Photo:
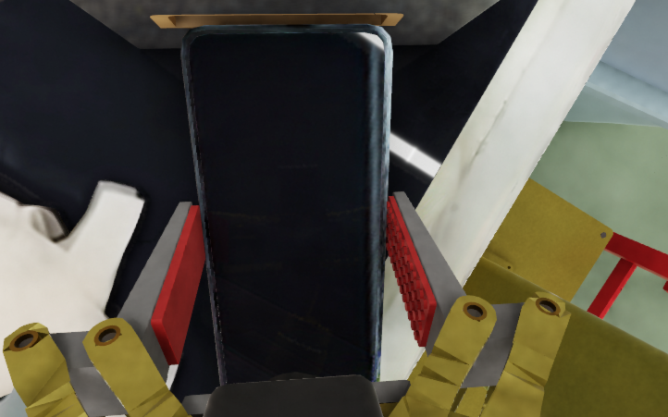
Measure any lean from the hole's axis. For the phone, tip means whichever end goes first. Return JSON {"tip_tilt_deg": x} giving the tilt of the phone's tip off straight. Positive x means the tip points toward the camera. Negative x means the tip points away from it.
{"tip_tilt_deg": 5}

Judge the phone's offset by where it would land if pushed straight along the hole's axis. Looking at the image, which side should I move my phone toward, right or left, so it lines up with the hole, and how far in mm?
Left, 2.1 mm

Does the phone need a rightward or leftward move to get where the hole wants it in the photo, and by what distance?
Leftward, 2.1 mm

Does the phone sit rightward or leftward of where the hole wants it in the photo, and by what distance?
Rightward, 2.1 mm
